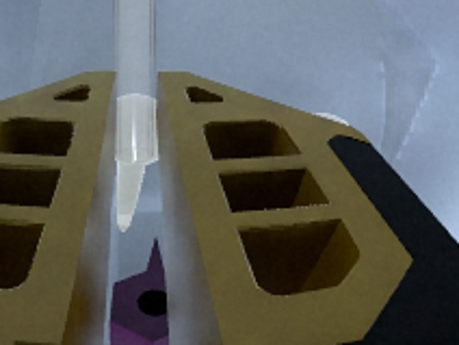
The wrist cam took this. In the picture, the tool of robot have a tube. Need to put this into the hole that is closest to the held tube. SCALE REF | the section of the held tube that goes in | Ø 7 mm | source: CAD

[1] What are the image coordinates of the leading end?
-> [134, 154]
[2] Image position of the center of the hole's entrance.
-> [154, 302]
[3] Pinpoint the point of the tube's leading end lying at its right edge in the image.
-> [153, 154]
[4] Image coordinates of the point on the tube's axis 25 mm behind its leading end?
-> [134, 21]
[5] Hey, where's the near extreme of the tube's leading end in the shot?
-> [133, 163]
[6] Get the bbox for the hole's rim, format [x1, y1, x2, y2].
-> [136, 289, 172, 316]
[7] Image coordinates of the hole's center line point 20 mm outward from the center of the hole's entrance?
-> [158, 247]
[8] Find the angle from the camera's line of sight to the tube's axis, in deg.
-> 63 deg
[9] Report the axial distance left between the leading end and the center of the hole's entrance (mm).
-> 44 mm
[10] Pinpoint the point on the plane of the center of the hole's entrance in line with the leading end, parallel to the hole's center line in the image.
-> [130, 296]
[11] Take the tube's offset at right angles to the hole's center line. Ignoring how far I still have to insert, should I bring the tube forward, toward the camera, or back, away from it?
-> I should bring it forward.
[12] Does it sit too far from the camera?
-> Yes.
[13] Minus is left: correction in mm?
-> 6 mm
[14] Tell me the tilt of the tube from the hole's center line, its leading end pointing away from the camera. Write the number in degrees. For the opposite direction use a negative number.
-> -12
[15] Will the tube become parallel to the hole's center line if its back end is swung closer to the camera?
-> Yes
